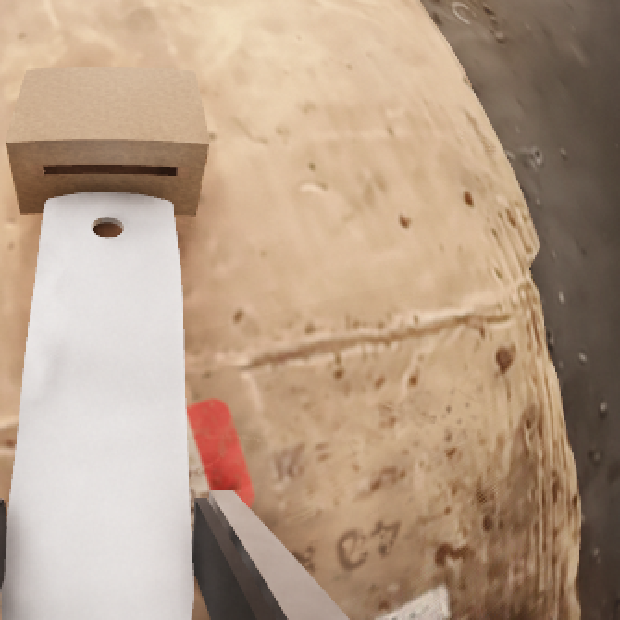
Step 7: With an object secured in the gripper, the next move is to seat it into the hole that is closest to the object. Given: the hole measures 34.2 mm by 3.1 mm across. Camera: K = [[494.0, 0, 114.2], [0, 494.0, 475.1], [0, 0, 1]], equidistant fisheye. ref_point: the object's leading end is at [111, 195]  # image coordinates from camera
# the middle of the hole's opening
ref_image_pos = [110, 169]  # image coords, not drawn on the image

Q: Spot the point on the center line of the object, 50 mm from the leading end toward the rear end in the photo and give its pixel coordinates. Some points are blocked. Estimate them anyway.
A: [104, 341]
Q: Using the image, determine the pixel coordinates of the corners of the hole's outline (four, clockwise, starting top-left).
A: [43, 165], [177, 167], [176, 176], [44, 174]
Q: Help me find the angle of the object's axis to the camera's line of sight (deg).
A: 35.9°
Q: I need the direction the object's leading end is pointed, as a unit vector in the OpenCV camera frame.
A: [0.02, -0.93, 0.37]
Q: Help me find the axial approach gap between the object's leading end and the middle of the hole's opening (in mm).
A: 3 mm
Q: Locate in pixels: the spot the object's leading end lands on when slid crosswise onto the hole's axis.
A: [110, 176]
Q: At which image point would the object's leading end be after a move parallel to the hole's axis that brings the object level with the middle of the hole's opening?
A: [111, 188]
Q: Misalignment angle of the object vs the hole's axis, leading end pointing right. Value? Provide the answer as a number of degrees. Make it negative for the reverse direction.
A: 0.6
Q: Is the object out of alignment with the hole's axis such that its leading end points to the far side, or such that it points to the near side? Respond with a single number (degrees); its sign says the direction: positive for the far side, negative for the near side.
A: 5.8
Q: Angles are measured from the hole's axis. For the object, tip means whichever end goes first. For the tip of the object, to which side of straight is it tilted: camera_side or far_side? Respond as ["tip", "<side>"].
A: ["tip", "far_side"]
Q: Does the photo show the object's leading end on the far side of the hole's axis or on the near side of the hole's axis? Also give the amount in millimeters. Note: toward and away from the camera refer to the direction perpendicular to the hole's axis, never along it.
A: far side, 7 mm
